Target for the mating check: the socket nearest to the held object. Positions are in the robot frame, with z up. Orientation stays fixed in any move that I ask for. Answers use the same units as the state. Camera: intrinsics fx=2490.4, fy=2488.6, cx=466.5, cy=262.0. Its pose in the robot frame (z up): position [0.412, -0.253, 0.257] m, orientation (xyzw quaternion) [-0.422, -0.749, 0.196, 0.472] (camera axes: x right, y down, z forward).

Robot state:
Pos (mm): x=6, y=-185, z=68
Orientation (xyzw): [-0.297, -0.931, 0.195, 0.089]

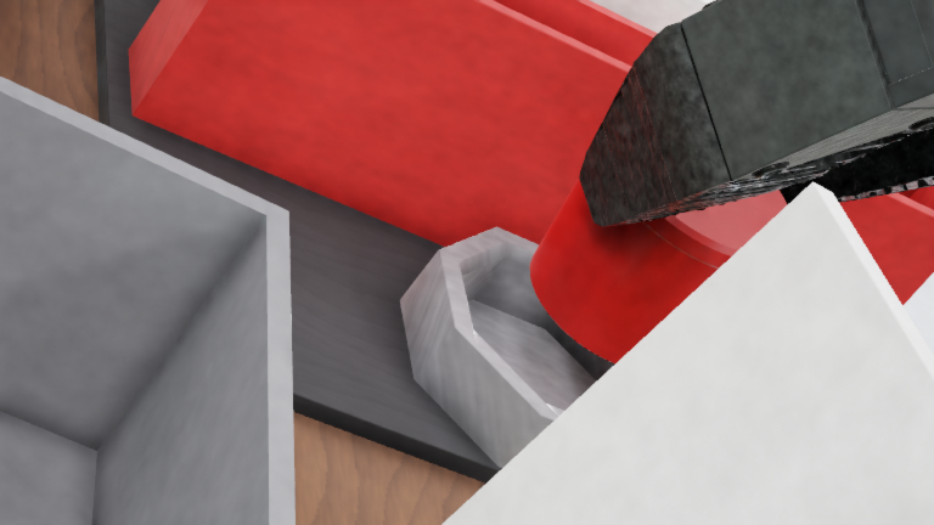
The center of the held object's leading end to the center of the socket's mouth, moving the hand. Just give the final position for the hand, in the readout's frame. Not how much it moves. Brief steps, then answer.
Now at x=6, y=-185, z=68
Move by x=-1, y=-1, z=-10
x: 6 - 1 = 5
y: -185 - 1 = -186
z: 68 - 10 = 58
So: x=5, y=-186, z=58
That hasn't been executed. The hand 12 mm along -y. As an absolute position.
x=6, y=-197, z=68
